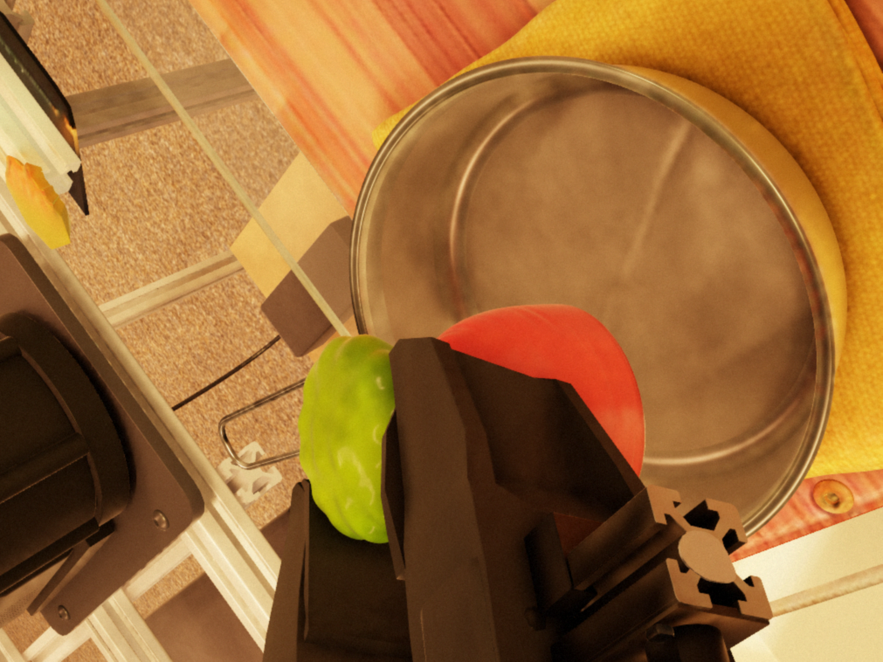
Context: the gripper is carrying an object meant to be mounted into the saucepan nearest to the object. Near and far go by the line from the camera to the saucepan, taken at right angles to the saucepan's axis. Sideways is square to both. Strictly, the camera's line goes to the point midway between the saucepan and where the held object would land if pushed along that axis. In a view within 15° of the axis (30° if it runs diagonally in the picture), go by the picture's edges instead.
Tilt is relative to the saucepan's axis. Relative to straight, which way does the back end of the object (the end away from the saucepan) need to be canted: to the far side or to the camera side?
Camera side
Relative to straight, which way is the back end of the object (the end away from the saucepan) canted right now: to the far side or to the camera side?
Far side
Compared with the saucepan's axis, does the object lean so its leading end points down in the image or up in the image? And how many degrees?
down, 25.6°
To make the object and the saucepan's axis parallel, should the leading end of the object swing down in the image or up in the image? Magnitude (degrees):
up, 25.6°
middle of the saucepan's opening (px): (557, 338)
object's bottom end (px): (567, 414)
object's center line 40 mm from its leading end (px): (359, 442)
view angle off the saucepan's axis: 38.9°
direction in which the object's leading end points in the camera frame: [0.83, -0.04, 0.56]
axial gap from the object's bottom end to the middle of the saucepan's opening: 11 mm
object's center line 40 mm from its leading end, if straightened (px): (426, 546)
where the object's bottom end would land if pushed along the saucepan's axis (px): (597, 386)
